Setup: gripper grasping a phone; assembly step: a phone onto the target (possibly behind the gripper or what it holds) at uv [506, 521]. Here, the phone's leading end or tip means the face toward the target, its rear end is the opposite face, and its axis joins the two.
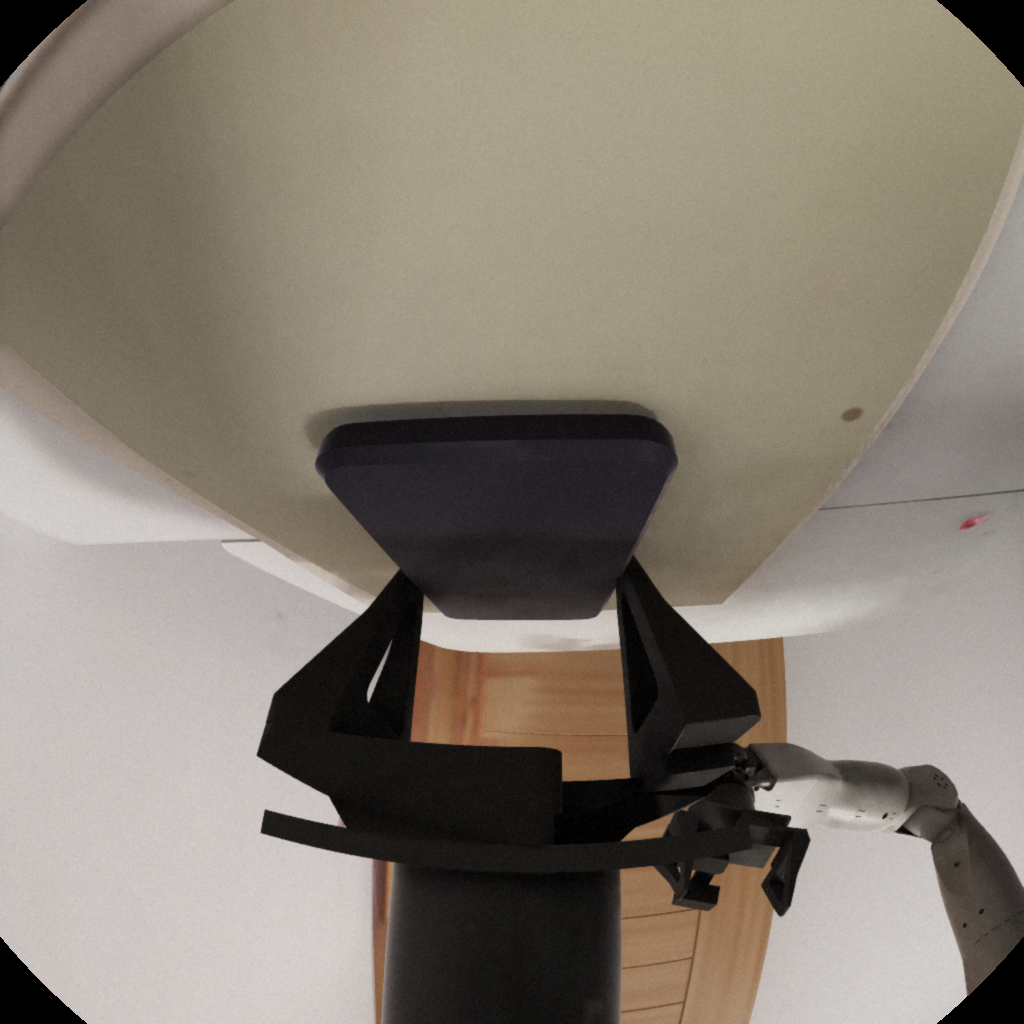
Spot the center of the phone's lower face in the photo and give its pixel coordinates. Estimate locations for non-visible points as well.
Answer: (511, 547)
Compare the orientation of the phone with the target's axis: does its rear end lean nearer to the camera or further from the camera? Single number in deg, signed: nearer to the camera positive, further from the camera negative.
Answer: 1
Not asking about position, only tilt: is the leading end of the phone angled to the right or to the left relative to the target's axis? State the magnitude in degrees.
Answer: Left, 1°
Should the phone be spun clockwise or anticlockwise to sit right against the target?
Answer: anticlockwise
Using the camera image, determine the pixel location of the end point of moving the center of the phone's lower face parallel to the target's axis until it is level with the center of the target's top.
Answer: (512, 537)
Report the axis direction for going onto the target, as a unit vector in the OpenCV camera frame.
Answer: [0.03, -0.91, 0.41]
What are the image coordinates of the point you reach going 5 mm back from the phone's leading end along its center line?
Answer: (511, 563)
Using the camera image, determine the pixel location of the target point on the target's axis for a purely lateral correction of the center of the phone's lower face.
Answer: (505, 532)
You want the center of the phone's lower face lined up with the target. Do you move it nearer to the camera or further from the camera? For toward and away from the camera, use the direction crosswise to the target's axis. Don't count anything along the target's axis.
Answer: Nearer
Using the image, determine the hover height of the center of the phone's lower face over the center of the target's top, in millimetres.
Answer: 3 mm
